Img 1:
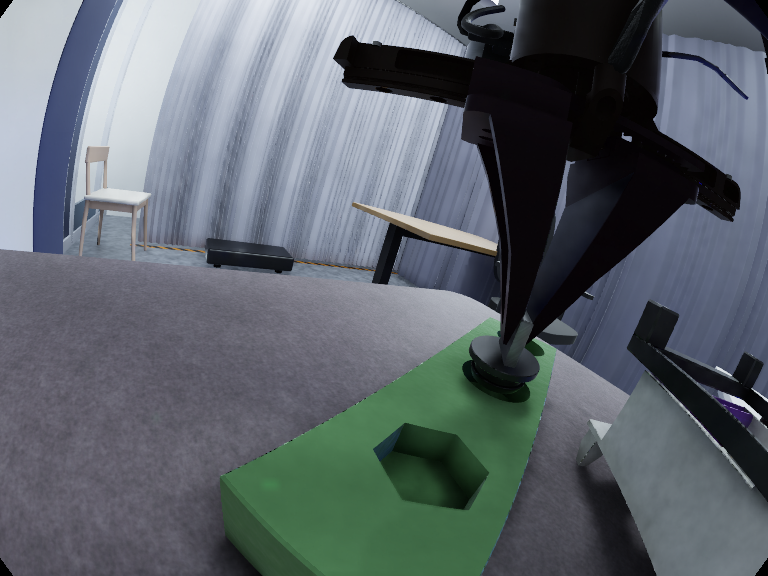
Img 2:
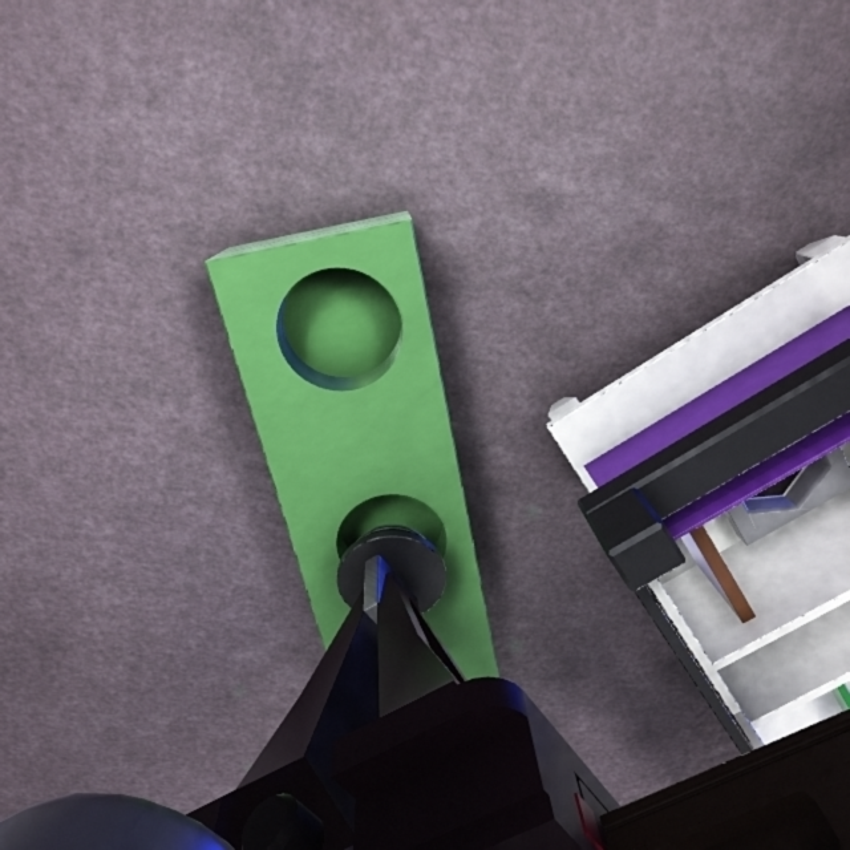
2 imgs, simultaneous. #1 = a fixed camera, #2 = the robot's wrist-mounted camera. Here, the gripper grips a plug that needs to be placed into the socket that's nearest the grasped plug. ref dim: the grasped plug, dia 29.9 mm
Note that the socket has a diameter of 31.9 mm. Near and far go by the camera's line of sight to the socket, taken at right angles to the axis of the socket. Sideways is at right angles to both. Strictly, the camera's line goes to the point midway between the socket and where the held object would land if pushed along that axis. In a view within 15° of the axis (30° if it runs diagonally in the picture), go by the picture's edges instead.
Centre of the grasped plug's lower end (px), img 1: (495, 378)
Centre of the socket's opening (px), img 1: (496, 379)
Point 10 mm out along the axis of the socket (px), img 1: (506, 359)
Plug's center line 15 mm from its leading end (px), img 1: (508, 347)
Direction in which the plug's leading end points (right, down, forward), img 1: [-0.21, 0.91, 0.35]
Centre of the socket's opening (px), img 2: (391, 543)
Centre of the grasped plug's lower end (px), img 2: (391, 553)
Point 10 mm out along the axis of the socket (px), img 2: (392, 562)
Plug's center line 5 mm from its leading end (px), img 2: (391, 564)
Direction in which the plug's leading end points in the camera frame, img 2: [-0.05, -0.46, 0.89]
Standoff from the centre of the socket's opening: 1.2 mm
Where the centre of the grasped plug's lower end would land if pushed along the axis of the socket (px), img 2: (391, 551)
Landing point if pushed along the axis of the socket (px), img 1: (494, 380)
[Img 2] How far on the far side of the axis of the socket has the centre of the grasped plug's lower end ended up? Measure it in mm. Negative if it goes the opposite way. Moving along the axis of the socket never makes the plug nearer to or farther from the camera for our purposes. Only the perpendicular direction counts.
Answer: 2.6
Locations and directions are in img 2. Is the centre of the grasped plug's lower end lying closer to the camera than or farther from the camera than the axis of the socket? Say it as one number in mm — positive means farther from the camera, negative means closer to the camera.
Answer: 2.6
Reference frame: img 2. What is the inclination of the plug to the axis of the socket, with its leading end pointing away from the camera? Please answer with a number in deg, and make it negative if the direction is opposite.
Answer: -6
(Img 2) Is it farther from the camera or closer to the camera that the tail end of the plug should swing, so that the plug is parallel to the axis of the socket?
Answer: Closer
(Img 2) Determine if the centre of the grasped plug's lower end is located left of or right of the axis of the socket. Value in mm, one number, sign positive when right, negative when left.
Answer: -0.2
